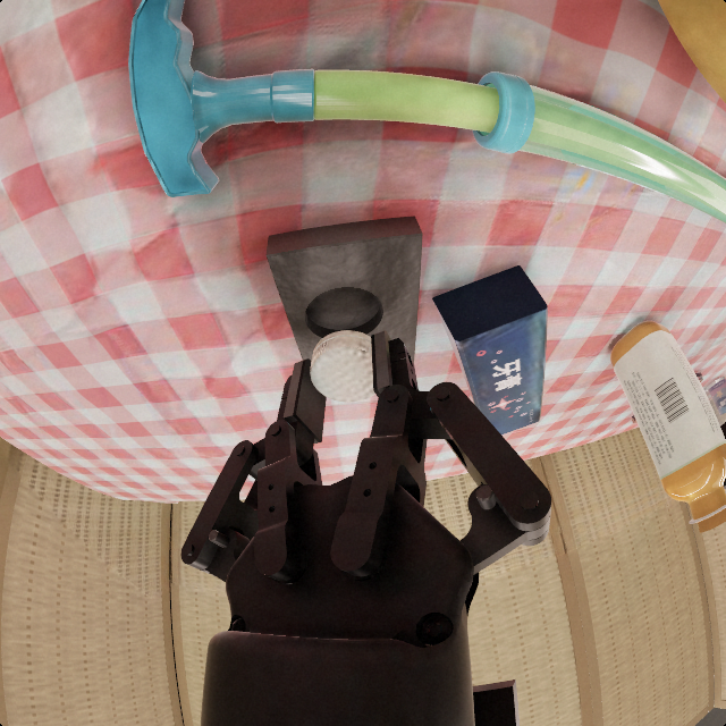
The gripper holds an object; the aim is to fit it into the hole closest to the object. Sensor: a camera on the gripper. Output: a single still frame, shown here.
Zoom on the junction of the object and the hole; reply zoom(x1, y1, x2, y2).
zoom(250, 240, 400, 390)
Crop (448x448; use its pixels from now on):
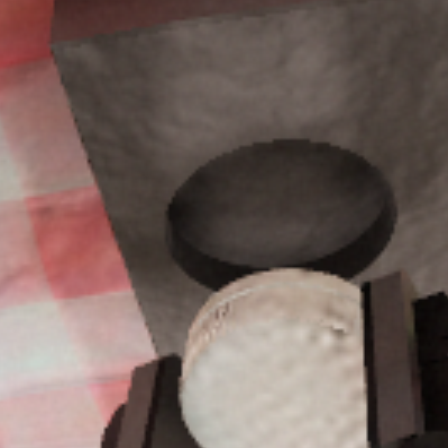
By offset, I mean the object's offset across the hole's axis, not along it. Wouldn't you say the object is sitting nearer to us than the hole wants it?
No
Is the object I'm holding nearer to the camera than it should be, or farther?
It's farther than it should be.
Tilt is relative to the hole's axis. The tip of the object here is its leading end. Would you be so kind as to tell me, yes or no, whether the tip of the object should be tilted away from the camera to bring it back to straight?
No
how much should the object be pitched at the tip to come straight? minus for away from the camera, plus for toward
+14.8°
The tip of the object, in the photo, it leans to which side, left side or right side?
right
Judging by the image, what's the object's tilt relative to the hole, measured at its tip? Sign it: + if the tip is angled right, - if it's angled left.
6.7°
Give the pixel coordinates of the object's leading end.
[294, 356]
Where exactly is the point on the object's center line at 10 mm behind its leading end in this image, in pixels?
[291, 397]
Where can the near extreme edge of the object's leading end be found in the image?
[287, 268]
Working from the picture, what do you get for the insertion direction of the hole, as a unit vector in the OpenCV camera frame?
[-0.12, -0.82, 0.57]
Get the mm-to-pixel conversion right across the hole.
5.9
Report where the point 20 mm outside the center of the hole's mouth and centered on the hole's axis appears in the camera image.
[292, 319]
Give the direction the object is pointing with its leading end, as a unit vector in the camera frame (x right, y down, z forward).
[0.01, -0.66, 0.76]
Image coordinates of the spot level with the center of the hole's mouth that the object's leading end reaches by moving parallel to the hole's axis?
[283, 263]
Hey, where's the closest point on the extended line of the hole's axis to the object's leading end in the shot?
[292, 320]
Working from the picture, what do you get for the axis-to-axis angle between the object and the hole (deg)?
16.2 deg
